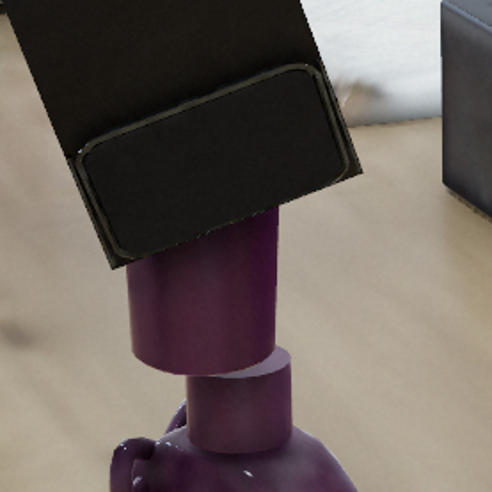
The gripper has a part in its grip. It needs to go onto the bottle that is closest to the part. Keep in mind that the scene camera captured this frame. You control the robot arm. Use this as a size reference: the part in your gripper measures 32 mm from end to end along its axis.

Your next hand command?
Shift the part 3.6 mm right and 8.5 mm away from the camera. Then slide it straight on.

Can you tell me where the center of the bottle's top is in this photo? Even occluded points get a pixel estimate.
(237, 359)

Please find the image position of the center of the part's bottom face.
(203, 351)

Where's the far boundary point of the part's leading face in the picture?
(203, 325)

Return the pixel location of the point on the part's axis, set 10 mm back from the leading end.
(202, 262)

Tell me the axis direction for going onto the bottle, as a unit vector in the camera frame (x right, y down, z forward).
[0.01, 0.96, 0.29]

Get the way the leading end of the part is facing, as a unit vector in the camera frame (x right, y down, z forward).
[-0.01, 0.95, 0.31]

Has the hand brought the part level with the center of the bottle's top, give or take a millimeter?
No

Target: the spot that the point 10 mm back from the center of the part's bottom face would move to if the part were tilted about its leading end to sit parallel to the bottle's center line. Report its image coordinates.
(200, 262)

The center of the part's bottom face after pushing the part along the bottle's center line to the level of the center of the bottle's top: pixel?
(204, 388)
